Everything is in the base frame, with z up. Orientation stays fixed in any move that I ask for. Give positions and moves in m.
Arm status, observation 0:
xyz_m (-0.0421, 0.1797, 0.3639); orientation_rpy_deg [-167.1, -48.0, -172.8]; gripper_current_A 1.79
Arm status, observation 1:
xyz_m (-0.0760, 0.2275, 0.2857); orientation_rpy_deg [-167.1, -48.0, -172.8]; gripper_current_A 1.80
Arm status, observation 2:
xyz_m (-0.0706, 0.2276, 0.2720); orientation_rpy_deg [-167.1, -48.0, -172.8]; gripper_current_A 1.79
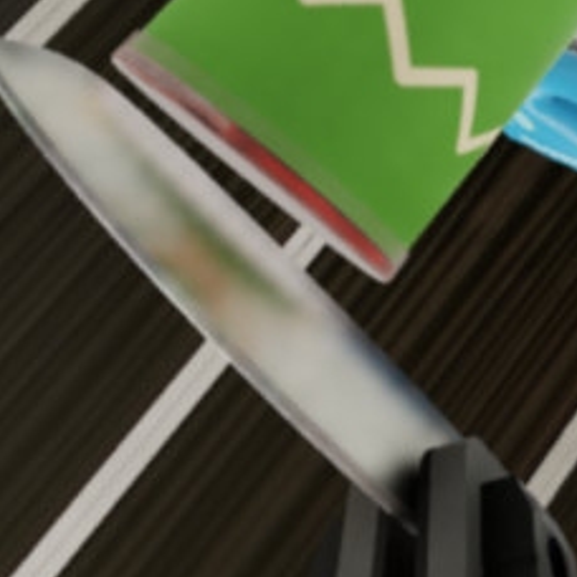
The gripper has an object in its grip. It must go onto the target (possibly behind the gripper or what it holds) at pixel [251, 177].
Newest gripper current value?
1.79 A
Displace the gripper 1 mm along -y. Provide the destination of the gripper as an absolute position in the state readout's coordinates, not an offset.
(-0.0706, 0.2266, 0.2720)
